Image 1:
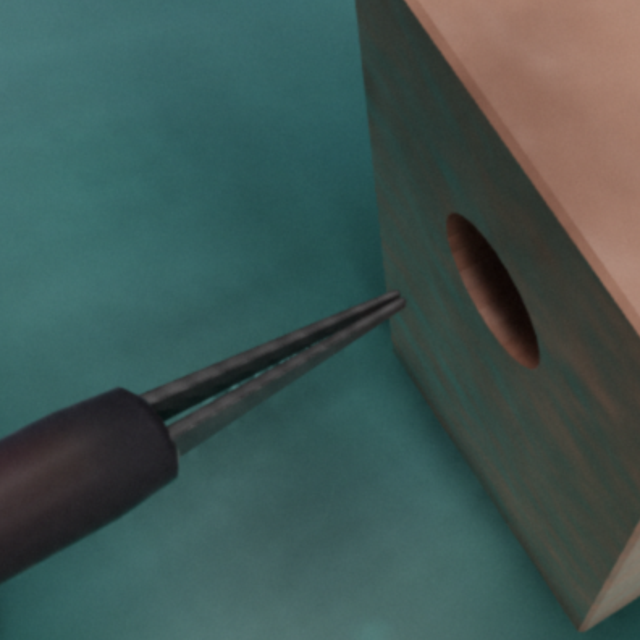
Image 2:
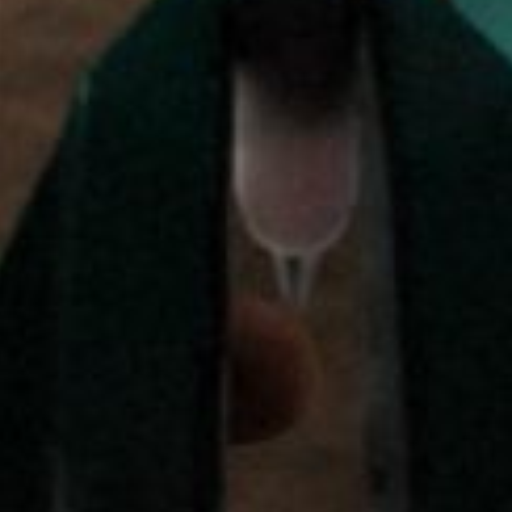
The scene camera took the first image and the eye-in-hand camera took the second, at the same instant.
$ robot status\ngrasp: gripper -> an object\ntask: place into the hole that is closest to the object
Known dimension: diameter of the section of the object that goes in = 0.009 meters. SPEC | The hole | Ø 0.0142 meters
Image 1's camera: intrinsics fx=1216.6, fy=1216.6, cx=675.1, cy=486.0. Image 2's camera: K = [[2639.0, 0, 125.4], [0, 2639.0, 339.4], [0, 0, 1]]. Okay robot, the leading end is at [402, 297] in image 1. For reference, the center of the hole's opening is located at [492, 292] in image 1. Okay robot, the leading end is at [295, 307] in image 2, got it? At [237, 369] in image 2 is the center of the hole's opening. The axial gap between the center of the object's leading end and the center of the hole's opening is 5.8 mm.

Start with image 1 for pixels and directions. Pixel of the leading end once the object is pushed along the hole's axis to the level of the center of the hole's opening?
[462, 266]
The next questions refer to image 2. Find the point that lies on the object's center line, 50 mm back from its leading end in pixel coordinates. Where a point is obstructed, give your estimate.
[297, 57]
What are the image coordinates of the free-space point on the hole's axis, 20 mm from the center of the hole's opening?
[251, 256]
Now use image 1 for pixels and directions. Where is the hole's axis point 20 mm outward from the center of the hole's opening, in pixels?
[270, 410]
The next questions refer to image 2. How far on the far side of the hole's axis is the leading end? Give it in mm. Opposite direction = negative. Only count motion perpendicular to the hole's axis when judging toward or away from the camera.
3.7
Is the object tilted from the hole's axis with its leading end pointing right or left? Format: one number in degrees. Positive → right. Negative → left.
3.2
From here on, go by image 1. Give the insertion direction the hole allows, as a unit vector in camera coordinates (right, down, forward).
[0.81, -0.50, 0.31]
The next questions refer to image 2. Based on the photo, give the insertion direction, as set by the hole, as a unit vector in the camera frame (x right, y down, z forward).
[-0.02, 0.45, 0.89]
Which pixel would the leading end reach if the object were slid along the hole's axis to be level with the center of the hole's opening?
[290, 338]
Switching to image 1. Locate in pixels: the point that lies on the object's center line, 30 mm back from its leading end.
[58, 481]
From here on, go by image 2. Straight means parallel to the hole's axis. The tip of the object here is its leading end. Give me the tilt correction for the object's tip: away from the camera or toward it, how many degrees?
Toward the camera, 8.9°
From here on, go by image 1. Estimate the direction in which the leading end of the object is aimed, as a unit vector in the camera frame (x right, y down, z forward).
[0.73, -0.51, 0.45]
